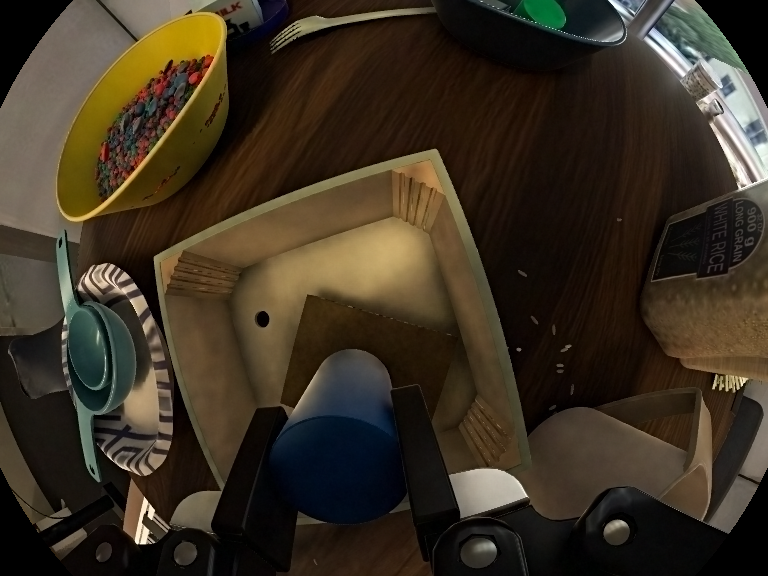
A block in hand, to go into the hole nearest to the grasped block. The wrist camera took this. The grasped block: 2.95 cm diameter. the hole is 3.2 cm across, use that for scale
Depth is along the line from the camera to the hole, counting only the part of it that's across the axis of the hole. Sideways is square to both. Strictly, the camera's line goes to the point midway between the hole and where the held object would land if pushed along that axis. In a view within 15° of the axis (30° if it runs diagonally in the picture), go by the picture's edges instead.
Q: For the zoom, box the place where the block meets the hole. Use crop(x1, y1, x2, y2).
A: crop(220, 280, 500, 560)
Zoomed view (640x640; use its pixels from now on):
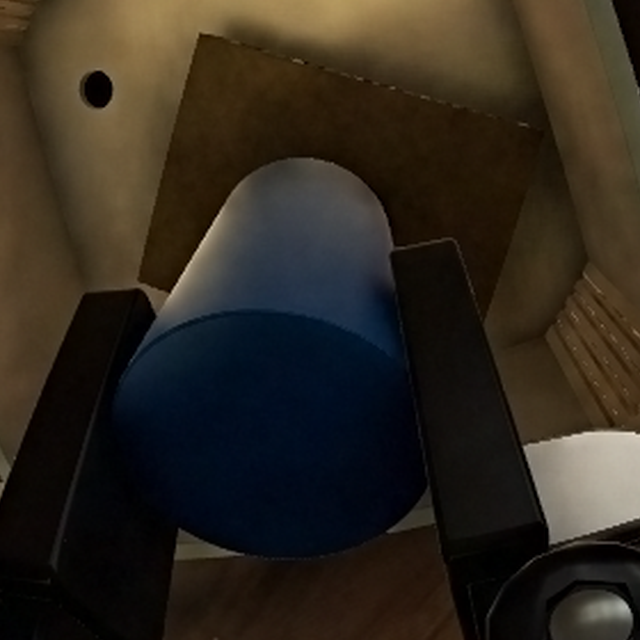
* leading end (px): (303, 240)
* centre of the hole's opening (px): (316, 239)
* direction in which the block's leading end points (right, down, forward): [-0.05, -0.01, 1.00]
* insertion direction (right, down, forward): [0.04, 0.08, 1.00]
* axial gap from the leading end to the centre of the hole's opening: 25.0 mm
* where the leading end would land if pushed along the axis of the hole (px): (321, 210)
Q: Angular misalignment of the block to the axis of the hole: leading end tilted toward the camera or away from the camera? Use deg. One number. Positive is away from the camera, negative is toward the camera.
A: -2
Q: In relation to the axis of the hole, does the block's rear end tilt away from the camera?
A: yes
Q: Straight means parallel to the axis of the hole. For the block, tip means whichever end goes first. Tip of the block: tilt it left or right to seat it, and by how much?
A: Right by 7°
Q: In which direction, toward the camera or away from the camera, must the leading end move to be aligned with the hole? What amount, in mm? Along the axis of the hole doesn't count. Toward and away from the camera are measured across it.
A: away, 6.0 mm
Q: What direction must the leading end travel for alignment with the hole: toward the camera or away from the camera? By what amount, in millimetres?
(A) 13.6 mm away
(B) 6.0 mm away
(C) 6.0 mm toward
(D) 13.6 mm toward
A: B
